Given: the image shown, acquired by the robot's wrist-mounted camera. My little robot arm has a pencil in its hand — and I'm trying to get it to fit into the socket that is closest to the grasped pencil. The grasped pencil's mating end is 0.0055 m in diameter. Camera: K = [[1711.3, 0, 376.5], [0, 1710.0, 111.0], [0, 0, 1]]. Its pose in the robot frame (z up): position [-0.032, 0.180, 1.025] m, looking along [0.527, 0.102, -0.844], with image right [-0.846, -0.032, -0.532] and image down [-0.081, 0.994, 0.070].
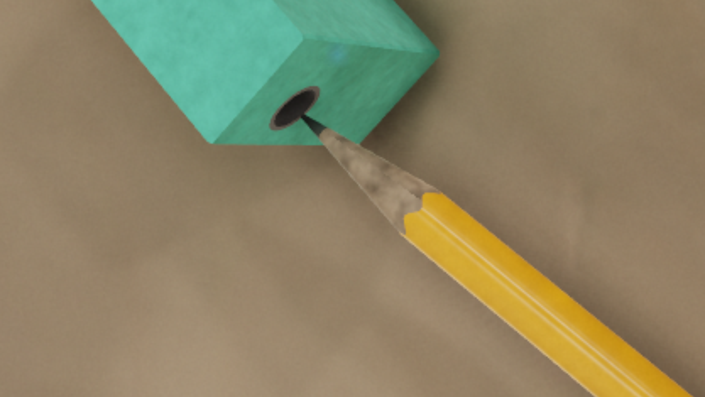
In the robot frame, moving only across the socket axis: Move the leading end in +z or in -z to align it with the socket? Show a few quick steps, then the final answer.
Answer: Move right ≈ -0.1 mm, along [-0.57, -0.67, -0.48]
Move away from the camera ≈ -1.9 mm, along [0.31, 0.36, -0.88]
z: -0.1 × -0.48 + -1.9 × -0.88 = 1.7 mm
Final answer: +z
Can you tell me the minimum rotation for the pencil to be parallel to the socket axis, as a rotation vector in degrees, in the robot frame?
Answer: [2, 2, -9]
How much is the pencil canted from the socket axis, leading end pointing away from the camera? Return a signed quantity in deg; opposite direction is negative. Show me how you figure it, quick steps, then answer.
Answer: If it were straight, the pencil would be seen about 69° from end-on
It's seen about 68° from end-on
Its rear end leans 69 - 68 = 1° toward the camera, so its leading end points away from the camera
Final answer: +1
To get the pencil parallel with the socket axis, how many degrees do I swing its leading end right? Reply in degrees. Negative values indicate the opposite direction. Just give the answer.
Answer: +9
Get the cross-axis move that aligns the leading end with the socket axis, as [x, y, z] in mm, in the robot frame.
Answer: [-0.5, -0.6, 1.7]
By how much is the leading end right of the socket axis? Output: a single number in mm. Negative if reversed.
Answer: +0.1
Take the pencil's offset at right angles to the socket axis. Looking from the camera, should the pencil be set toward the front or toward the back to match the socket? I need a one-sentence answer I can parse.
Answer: It should be set toward the front.
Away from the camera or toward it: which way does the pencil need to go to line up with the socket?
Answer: toward
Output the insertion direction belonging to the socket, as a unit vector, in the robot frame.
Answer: [0.76, -0.65, 0.00]
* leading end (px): (301, 115)
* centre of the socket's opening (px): (294, 108)
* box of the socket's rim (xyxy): [274, 90, 315, 126]
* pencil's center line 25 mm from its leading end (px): (453, 239)
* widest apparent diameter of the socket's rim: 52 px
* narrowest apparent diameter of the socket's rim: 19 px
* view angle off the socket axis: 69°
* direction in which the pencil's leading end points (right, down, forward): [-0.73, -0.59, 0.35]
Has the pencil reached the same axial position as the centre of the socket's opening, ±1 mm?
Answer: yes
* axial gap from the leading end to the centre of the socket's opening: 0.5 mm
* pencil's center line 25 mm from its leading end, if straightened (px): (429, 265)
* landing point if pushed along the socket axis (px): (299, 112)
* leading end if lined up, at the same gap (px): (297, 111)
